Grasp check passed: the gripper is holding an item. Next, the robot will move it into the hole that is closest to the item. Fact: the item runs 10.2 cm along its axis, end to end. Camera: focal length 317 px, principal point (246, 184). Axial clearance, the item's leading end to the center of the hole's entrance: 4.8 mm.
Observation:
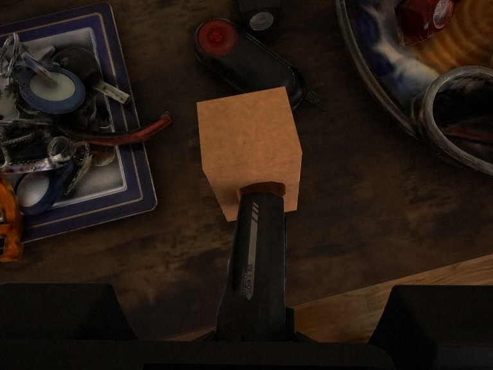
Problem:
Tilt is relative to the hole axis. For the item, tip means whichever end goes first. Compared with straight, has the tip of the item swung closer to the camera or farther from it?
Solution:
farther
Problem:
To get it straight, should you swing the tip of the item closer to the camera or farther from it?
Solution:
closer
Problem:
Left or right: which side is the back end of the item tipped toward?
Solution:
Left
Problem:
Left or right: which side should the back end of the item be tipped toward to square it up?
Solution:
Right
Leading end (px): (262, 200)
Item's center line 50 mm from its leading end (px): (257, 286)
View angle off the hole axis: 65.2°
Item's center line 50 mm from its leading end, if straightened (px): (277, 286)
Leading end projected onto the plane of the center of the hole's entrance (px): (260, 193)
